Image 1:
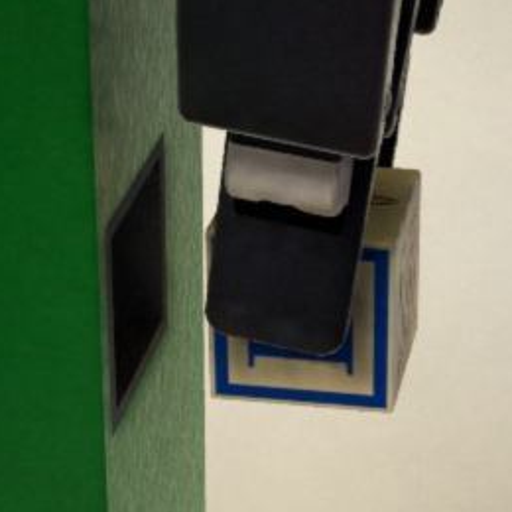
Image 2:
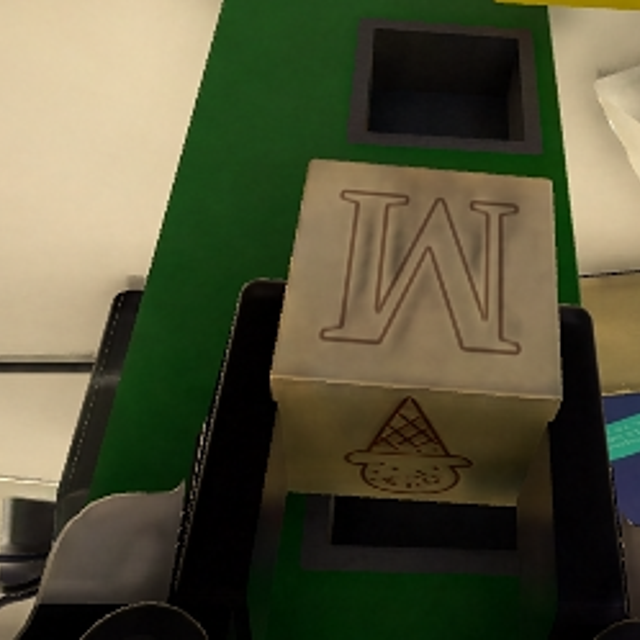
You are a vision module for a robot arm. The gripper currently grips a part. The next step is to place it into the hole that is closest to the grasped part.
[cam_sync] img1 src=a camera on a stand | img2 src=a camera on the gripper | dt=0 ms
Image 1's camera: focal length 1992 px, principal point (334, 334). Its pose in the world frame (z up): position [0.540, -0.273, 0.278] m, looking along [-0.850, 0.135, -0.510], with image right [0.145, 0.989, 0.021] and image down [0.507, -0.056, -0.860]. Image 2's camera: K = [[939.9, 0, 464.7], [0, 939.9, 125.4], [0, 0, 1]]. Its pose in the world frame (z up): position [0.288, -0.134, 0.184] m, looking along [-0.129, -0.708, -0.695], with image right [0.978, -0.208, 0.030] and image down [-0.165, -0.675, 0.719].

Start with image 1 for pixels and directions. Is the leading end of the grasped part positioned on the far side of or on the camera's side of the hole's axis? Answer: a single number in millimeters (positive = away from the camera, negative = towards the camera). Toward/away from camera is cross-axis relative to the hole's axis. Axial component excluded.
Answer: 5.2

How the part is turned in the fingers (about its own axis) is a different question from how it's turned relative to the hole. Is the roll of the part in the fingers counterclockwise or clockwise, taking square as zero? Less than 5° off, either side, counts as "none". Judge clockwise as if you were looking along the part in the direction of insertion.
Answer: none

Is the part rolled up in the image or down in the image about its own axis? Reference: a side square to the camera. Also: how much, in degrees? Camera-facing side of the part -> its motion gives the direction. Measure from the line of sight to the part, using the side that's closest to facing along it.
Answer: down, 26°

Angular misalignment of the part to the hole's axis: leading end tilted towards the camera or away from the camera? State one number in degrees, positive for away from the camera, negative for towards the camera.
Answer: 1

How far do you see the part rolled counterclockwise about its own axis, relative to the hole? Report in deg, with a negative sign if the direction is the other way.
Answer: -2

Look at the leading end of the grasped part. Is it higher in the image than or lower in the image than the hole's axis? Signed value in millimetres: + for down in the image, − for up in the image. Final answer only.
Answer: -2.3

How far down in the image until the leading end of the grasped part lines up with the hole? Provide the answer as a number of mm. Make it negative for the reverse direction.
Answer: 2.3
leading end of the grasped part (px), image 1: (227, 275)
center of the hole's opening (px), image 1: (138, 281)
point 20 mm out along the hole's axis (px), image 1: (261, 293)
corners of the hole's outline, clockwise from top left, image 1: (159, 156), (162, 318), (116, 411), (110, 238)
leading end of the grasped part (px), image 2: (409, 390)
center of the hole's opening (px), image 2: (442, 440)
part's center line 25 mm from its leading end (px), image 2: (422, 289)
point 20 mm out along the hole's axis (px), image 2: (455, 370)
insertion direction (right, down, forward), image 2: [-0.10, 0.69, 0.71]
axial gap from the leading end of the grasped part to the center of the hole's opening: 13.4 mm
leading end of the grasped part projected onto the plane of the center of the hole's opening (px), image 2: (404, 436)
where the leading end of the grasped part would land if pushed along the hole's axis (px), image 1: (147, 267)
